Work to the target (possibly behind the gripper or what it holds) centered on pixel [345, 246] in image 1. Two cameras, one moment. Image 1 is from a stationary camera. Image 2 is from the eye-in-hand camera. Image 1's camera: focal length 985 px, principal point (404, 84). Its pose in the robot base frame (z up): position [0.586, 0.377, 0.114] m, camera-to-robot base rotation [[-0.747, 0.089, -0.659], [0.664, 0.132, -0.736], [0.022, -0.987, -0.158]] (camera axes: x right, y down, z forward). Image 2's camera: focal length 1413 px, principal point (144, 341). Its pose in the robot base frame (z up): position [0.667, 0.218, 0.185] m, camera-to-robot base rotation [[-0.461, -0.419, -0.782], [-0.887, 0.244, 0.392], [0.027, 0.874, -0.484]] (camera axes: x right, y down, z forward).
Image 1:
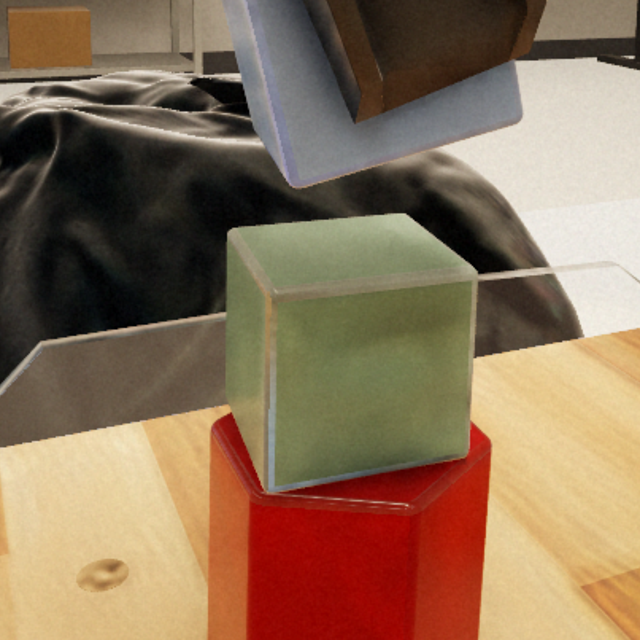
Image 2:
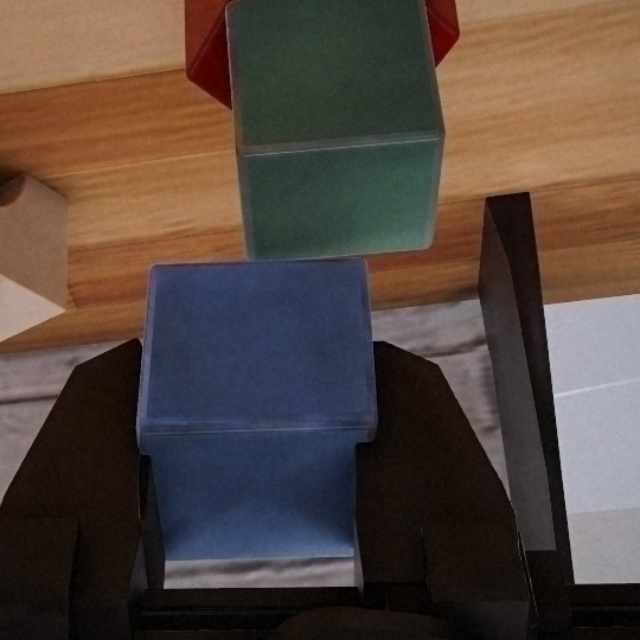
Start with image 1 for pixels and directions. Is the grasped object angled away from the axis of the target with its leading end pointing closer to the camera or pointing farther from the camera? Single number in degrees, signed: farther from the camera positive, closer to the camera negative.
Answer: +4
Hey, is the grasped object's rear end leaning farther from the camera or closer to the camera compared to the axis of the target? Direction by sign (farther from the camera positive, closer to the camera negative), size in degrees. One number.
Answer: -4
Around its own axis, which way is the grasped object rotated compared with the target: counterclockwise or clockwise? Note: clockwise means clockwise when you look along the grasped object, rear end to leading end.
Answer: clockwise
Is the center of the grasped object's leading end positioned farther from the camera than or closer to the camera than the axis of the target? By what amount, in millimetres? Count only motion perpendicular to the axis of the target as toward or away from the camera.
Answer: closer, 12.7 mm
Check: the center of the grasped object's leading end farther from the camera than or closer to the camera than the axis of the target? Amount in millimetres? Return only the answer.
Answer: closer, 12.7 mm
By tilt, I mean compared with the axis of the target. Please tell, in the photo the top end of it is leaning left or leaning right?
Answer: left
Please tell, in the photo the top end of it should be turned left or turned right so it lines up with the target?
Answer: right
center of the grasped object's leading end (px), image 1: (380, 130)
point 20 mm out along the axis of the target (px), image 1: (347, 110)
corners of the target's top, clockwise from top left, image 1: (226, 225), (408, 210), (480, 269), (264, 292)
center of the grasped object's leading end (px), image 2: (255, 331)
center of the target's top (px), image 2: (339, 205)
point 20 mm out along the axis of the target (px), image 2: (352, 324)
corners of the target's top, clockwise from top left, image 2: (236, 152), (449, 136), (430, 252), (242, 266)
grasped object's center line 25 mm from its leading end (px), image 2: (266, 472)
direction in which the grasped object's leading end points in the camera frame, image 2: [0.00, -0.73, 0.68]
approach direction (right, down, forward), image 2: [-0.03, -0.87, 0.48]
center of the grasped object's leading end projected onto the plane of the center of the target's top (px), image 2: (247, 214)
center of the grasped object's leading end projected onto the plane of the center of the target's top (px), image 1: (378, 277)
